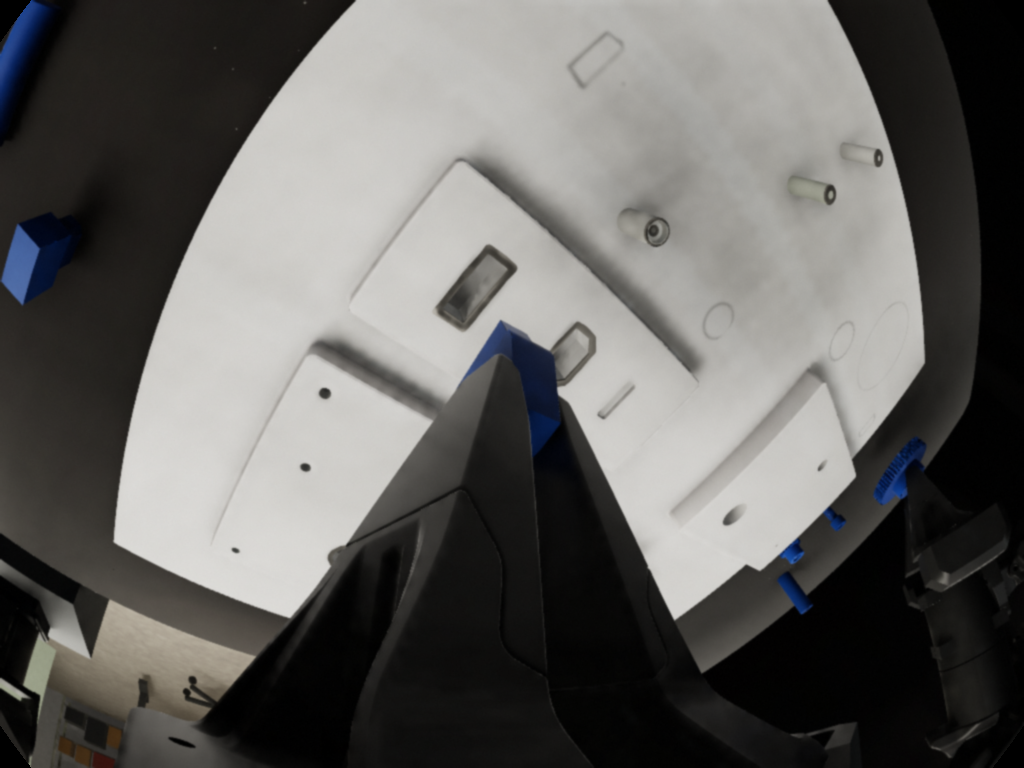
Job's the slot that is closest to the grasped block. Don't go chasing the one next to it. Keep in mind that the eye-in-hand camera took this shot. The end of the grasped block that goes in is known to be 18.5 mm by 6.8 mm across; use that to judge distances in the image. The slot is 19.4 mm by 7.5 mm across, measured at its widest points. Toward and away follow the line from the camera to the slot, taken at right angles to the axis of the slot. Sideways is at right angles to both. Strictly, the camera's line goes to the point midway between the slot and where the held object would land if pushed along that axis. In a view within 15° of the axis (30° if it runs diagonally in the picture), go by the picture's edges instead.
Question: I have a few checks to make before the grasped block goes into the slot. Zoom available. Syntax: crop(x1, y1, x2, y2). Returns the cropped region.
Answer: crop(400, 210, 620, 430)
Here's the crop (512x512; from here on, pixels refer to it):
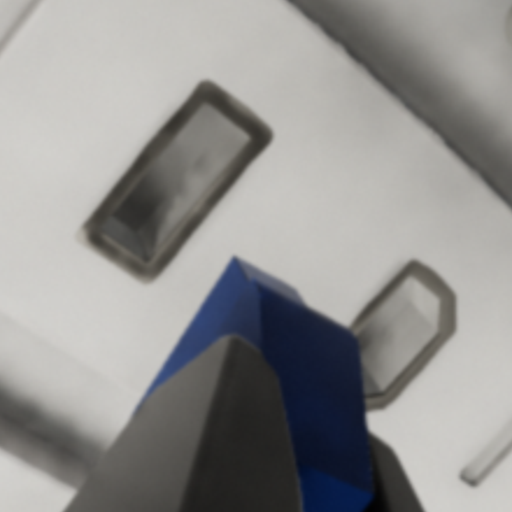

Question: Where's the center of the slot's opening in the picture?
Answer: [175, 184]

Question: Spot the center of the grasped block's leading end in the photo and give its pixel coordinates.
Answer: [210, 355]

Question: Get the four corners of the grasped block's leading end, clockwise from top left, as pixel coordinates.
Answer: [233, 255], [295, 288], [189, 446], [128, 419]

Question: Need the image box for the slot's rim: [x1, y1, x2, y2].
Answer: [98, 100, 253, 264]

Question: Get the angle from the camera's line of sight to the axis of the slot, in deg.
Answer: 20°

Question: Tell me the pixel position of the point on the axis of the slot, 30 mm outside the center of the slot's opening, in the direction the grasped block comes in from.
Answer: [230, 289]

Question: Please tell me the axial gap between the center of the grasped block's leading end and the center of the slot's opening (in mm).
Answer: 29.8 mm

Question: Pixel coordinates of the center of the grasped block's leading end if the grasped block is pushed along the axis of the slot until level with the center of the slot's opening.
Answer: [161, 237]

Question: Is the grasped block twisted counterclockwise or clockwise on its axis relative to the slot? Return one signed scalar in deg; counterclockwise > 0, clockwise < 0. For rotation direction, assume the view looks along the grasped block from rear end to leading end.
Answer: 8

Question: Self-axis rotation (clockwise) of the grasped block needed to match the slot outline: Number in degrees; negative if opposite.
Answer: 8

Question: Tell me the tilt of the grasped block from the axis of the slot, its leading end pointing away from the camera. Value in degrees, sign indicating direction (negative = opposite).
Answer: 1

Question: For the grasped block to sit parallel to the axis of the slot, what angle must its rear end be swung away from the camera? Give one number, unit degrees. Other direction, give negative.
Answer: 1

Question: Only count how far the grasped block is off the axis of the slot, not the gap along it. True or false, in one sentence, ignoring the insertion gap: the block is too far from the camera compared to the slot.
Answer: True, it is too far from the camera.

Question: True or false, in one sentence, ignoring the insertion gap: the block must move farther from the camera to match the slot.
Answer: False, it must not move farther from the camera.

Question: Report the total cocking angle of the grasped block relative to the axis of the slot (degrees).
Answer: 1°
